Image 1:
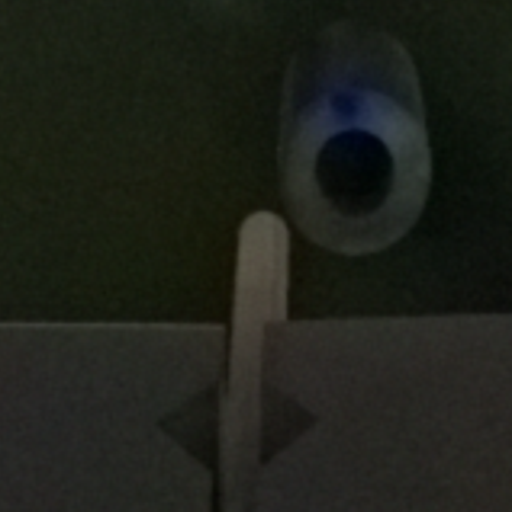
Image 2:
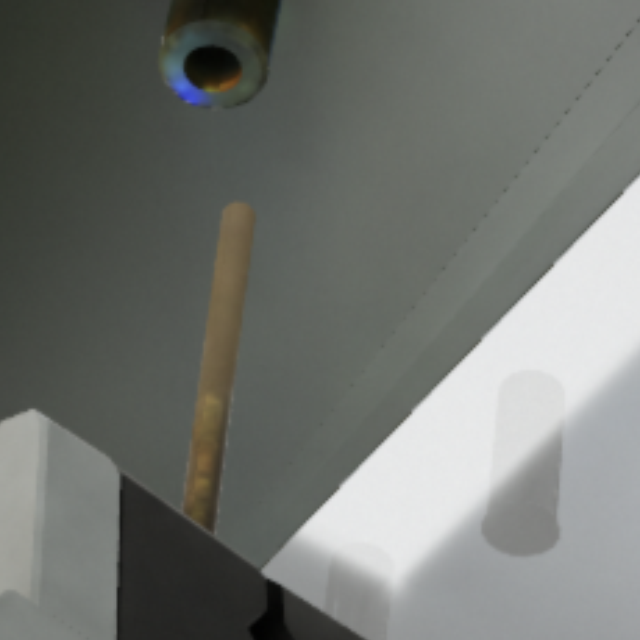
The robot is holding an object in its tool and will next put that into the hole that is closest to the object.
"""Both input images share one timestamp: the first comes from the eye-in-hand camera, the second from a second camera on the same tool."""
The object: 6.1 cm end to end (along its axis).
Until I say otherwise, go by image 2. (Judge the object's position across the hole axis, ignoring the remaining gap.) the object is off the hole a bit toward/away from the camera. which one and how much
away, 2.0 mm

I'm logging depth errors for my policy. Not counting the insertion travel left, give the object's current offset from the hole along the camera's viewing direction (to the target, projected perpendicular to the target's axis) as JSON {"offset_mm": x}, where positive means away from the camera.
{"offset_mm": 2.0}

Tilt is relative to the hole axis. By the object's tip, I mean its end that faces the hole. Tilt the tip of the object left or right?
Right

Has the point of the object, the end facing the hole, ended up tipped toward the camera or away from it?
Away from it

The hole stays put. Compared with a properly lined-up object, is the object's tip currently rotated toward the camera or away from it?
The tip is rotated 3.4° away from the camera.

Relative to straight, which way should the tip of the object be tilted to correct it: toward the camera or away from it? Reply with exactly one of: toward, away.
toward

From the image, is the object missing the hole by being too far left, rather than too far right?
No

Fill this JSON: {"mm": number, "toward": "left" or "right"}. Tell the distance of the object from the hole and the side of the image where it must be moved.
{"mm": 3.2, "toward": "left"}
